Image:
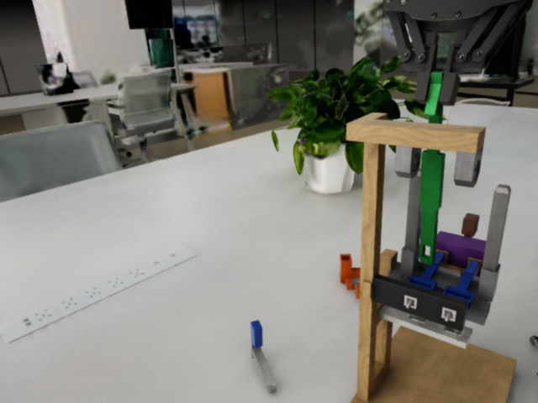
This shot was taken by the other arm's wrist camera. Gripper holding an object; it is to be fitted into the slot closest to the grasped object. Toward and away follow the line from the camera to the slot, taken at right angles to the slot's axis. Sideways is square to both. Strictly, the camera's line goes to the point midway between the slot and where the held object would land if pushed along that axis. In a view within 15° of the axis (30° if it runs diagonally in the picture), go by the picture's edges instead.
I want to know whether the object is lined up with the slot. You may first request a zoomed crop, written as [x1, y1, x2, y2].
[380, 210, 480, 310]
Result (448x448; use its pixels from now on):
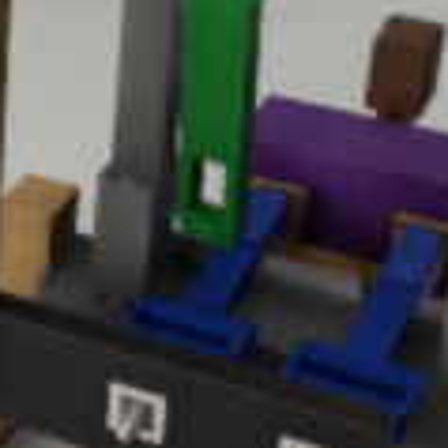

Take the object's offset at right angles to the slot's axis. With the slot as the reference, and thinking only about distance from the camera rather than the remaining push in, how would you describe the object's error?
Further from the camera than the target

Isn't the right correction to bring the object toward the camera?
Yes

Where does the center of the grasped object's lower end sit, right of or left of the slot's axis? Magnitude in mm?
right, 2 mm

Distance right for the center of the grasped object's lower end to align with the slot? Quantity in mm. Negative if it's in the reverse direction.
-2

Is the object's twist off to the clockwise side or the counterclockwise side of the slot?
clockwise

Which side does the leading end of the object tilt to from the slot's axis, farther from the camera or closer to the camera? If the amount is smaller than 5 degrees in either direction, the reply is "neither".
farther

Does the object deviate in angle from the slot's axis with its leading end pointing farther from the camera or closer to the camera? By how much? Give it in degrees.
farther, 7 degrees

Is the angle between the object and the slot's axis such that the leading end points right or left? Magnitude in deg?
right, 2 degrees

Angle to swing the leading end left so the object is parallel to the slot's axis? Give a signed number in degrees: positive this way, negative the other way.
2

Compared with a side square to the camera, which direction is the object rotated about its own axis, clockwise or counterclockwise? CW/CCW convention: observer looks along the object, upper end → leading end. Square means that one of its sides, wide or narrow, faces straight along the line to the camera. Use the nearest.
clockwise
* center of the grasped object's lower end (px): [209, 241]
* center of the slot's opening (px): [187, 326]
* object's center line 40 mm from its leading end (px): [220, 63]
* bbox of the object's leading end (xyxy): [180, 228, 239, 255]
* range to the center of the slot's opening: 38.4 cm
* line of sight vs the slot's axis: 57 degrees
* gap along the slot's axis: 18 mm
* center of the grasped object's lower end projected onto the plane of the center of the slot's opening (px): [201, 322]
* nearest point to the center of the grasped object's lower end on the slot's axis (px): [195, 245]
